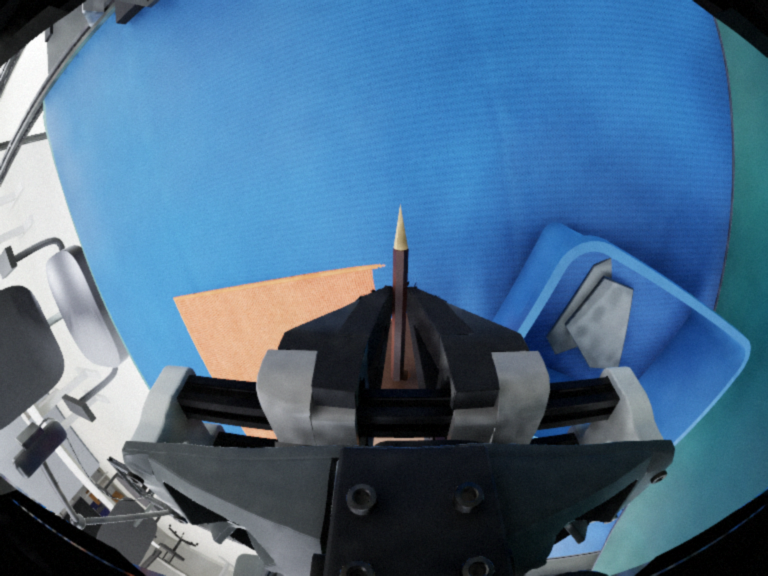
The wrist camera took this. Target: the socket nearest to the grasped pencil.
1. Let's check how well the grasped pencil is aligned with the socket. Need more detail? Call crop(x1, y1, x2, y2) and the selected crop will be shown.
crop(330, 320, 430, 420)
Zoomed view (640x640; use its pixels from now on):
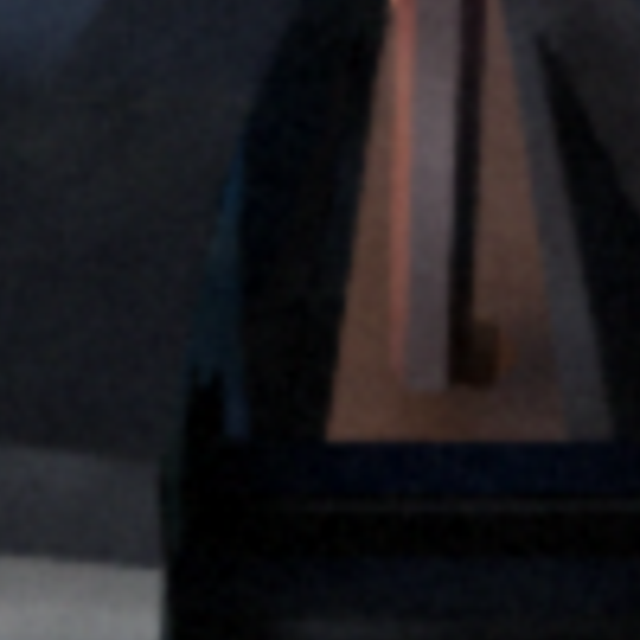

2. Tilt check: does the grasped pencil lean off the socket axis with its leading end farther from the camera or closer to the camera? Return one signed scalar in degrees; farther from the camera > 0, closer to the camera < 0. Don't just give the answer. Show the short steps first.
If it were straight, the grasped pencil would be seen about 49° from end-on
It's seen about 48° from end-on
Its tail end leans 49 - 48 = 1° closer to the camera, so its leading end points farther from the camera
Final answer: +1

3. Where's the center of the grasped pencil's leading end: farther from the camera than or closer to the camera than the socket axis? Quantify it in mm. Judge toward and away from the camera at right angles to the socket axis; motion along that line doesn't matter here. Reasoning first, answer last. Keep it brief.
Leading end at (429, 371), socket at (465, 352)
Gap along the axis ≈ 2.3 mm
Pushed straight in, it lands at (428, 390)
Its miss has a component of 39.9 px closer to the camera
Scale that way ≈ 7.33 px/mm
Offset = 39.9 / 7.33 = 5.4 mm
Final answer: closer, 5.4 mm
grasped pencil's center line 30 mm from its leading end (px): (440, 90)
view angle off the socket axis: 49°
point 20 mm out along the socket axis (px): (477, 174)
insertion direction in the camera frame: [-0.02, 0.90, 0.44]
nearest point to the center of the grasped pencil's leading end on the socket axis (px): (467, 333)
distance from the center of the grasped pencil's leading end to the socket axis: 6.3 mm
